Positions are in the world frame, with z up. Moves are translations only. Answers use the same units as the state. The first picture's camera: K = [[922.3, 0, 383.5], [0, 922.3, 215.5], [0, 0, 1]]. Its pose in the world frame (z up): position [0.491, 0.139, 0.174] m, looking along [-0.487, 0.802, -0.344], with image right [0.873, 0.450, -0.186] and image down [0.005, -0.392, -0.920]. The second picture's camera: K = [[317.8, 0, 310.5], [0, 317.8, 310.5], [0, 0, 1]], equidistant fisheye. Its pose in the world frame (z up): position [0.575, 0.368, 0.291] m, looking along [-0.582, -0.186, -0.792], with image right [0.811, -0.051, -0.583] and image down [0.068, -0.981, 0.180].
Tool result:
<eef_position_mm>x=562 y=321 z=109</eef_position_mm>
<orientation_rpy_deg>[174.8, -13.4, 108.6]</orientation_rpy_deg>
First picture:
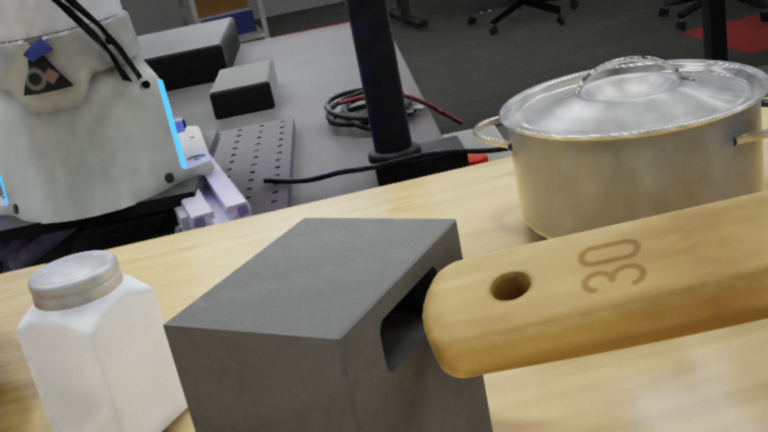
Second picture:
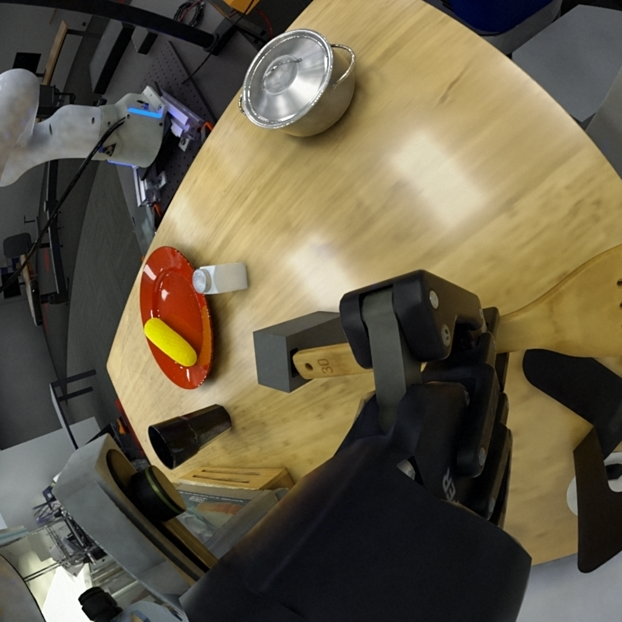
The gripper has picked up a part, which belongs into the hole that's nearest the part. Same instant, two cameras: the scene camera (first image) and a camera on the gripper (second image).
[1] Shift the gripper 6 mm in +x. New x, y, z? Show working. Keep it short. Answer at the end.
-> Now at x=562 y=321 z=109
Move by x=6 y=0 z=0
x: 562 + 6 = 568
y: 321 + 0 = 321
z: 109 + 0 = 109
=> x=568 y=321 z=109
